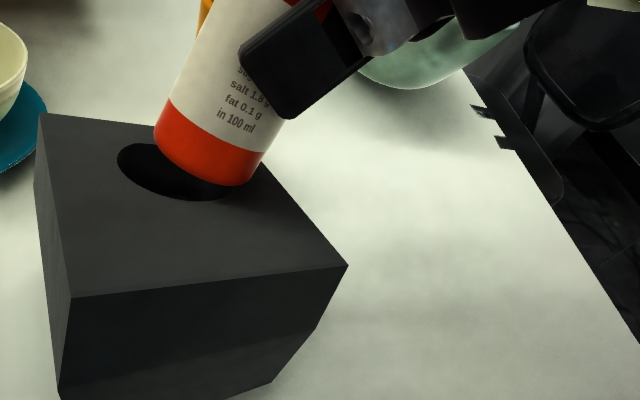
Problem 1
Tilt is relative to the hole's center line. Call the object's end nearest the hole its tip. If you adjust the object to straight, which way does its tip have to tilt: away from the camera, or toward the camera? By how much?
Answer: Away from the camera, 3.4 degrees
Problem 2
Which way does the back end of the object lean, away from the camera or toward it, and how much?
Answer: Away from the camera, 3.4 degrees.
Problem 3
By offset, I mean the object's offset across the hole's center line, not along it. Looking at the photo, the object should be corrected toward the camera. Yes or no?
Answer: Yes
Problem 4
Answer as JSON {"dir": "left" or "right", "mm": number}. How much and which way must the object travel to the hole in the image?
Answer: {"dir": "left", "mm": 5.4}
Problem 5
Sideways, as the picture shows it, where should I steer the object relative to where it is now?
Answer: Further left
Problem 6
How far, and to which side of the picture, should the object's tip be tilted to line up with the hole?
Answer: 11.5° to the right
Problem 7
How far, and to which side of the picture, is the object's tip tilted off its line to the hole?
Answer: 11.5° to the left
